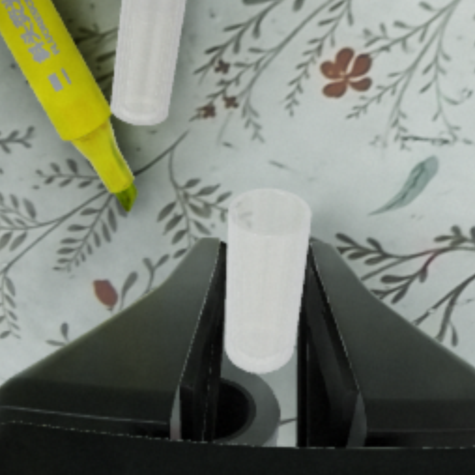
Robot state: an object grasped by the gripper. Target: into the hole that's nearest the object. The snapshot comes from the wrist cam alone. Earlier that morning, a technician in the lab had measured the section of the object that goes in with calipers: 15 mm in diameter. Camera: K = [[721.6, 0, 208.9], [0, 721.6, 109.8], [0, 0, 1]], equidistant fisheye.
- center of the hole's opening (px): (209, 408)
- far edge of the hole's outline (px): (211, 380)
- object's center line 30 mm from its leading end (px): (268, 238)
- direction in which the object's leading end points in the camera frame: [-0.01, 0.88, 0.47]
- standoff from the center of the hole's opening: 21 mm
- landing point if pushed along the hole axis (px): (253, 412)

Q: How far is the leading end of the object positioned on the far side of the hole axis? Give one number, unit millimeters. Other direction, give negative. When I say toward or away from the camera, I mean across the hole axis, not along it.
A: 0

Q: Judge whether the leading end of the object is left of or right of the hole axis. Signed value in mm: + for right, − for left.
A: 10

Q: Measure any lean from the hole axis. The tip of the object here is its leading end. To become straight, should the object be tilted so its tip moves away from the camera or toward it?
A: It should be tilted so its tip moves toward the camera.
